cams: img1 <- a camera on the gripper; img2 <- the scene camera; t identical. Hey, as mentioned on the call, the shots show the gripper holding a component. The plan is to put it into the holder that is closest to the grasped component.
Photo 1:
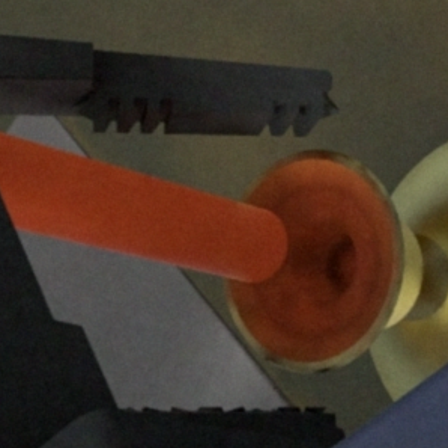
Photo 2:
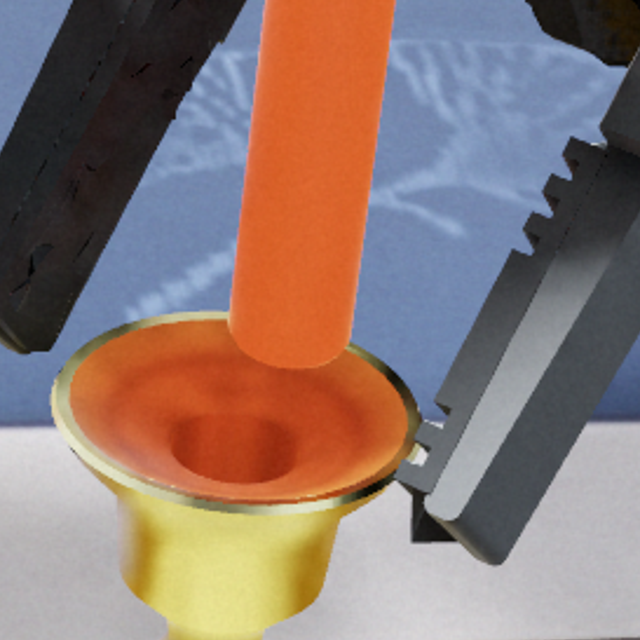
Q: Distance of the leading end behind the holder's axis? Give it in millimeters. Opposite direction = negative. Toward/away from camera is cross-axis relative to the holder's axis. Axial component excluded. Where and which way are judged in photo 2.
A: 3.0

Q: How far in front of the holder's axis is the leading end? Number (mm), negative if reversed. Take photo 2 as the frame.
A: -3.0

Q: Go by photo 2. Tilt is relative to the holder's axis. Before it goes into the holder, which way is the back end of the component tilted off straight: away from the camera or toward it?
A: The back end is tilted 3° toward the camera.

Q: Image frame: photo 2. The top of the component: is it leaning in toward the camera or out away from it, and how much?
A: In toward the camera, 3 degrees

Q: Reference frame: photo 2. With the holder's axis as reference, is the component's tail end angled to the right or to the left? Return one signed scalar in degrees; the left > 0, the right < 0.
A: 0

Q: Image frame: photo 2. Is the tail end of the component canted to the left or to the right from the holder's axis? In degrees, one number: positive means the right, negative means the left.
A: 0

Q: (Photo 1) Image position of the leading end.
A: [259, 246]

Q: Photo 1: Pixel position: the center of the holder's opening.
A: [306, 259]

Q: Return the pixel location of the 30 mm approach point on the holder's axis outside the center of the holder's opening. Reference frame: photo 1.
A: [185, 238]

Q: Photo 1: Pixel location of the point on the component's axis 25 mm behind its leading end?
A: [162, 221]

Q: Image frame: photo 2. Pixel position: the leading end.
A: [288, 337]

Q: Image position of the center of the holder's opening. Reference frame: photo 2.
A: [239, 404]

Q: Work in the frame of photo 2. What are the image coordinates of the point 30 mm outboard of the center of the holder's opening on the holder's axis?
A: [270, 125]

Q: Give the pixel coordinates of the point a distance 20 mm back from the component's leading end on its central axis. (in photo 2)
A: [310, 158]

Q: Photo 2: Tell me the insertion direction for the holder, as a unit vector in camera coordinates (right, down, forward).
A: [-0.17, 0.83, 0.53]

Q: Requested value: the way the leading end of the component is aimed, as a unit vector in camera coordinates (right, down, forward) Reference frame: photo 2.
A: [-0.18, 0.79, 0.58]

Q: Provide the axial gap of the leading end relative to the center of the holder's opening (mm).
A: 6.2

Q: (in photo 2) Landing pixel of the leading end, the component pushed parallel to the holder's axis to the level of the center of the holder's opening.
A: [282, 392]

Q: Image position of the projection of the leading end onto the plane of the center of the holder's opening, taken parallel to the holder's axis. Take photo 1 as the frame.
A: [282, 250]

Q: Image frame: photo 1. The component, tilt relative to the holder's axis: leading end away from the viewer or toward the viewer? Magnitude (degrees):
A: 2° away

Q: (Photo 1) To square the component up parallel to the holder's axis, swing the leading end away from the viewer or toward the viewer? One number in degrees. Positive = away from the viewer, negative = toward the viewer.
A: -2

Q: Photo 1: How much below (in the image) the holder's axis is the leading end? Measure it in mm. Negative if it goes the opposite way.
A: -0.7

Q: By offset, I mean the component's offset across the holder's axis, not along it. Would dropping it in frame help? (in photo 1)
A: Yes
